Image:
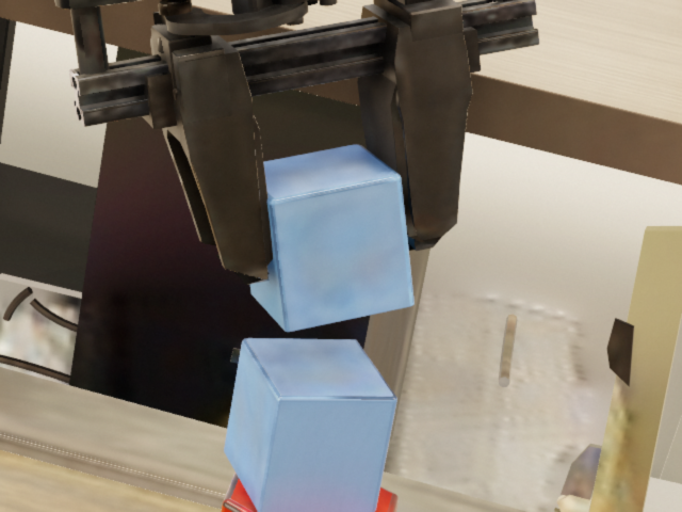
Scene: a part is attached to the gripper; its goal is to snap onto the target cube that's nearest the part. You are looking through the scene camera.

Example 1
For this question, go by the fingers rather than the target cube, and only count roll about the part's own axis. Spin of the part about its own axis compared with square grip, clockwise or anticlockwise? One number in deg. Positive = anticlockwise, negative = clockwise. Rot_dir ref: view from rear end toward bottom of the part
1

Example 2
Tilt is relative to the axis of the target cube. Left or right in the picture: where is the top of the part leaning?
Left

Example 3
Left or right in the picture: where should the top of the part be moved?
Right

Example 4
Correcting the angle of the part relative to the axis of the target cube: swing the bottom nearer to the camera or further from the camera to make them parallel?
Further

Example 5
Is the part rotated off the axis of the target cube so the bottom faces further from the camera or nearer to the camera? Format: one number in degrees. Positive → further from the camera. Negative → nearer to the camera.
-3

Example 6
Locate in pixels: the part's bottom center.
(331, 299)

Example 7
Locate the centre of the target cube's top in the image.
(319, 366)

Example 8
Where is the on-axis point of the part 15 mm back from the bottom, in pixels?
(324, 234)

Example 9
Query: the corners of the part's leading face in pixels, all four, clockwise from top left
(249, 292), (374, 267), (416, 305), (286, 333)

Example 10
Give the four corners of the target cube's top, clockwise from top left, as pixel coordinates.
(239, 335), (357, 337), (401, 399), (278, 397)

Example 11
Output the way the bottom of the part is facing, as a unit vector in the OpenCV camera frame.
[0.11, 0.94, 0.32]

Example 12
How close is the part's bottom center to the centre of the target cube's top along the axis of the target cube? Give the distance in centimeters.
1.6 cm

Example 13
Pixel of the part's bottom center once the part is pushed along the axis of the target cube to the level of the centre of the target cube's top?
(319, 366)

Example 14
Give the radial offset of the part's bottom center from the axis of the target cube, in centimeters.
0.0 cm
